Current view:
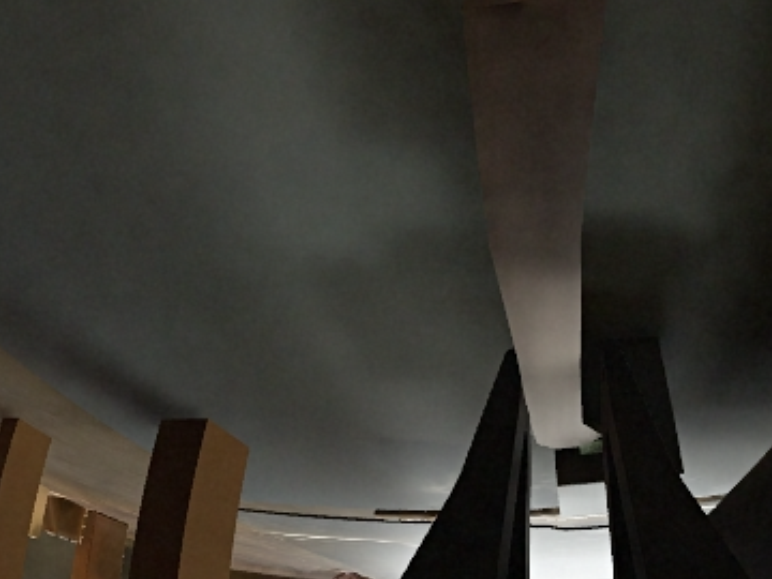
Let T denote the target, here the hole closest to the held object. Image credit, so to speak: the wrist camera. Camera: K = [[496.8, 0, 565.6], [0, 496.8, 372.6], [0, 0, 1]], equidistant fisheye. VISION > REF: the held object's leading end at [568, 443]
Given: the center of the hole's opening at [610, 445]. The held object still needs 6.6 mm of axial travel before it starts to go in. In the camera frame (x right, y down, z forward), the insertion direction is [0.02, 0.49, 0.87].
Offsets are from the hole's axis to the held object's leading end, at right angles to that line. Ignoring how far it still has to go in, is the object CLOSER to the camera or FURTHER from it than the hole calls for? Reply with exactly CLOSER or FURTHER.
CLOSER
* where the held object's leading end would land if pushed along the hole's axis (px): [568, 451]
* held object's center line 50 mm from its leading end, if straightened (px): [564, 346]
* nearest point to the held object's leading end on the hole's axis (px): [612, 437]
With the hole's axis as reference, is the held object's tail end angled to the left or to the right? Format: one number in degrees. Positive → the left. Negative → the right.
-1.3
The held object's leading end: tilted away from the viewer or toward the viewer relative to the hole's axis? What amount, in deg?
away, 7.2 deg
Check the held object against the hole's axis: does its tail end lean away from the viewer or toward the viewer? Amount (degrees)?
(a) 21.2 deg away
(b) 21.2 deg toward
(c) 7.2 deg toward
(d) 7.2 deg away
c
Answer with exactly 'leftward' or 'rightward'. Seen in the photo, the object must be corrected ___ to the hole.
rightward
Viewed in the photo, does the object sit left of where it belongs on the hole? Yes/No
Yes
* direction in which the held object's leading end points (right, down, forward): [0.01, 0.38, 0.93]
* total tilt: 7.3 deg
